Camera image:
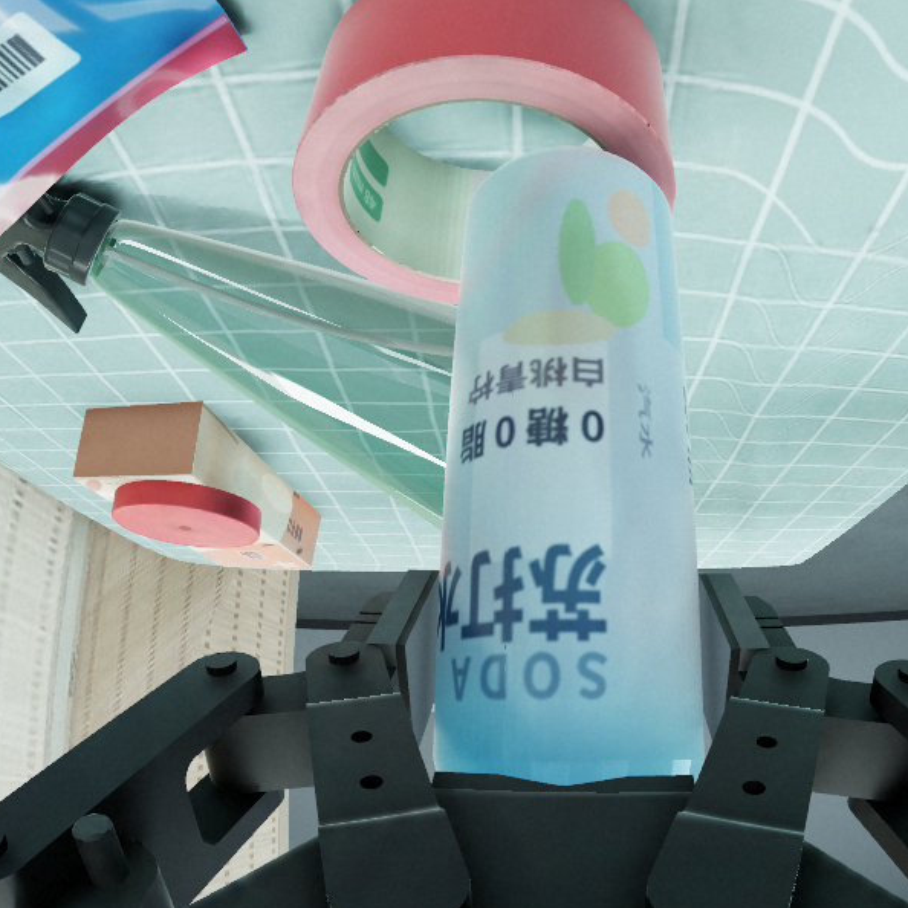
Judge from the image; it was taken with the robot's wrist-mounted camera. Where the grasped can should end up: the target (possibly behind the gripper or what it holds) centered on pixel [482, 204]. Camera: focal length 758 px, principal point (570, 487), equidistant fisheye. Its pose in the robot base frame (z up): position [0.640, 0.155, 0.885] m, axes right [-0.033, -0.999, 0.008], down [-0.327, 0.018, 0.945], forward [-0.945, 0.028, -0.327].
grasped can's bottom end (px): (568, 202)
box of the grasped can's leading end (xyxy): [483, 141, 654, 253]
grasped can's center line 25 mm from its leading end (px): (568, 279)
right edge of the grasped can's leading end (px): (653, 207)
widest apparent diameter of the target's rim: 280 px
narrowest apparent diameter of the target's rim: 180 px
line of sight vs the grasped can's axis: 48.1°
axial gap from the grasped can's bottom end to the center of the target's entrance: 3 mm
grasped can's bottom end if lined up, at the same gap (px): (481, 212)
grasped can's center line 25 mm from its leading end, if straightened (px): (569, 280)
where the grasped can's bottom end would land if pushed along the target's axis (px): (568, 195)
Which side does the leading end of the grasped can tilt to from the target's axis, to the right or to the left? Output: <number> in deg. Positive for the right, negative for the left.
0.5
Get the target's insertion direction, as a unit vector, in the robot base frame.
[0.00, 0.00, -1.00]
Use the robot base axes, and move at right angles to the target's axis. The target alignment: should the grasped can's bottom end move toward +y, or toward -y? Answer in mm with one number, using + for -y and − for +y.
-23
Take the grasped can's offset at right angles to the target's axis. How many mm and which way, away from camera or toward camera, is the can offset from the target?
5 mm toward the camera.
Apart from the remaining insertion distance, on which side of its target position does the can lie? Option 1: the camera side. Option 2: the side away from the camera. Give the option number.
1
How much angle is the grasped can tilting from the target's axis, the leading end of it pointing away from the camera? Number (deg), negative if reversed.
1.2
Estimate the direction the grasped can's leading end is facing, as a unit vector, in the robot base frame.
[-0.02, -0.01, -1.00]
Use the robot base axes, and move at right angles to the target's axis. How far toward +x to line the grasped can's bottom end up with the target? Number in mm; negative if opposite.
-2
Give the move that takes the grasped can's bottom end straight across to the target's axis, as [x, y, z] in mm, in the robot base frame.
[-2.4, 22.9, 0.0]
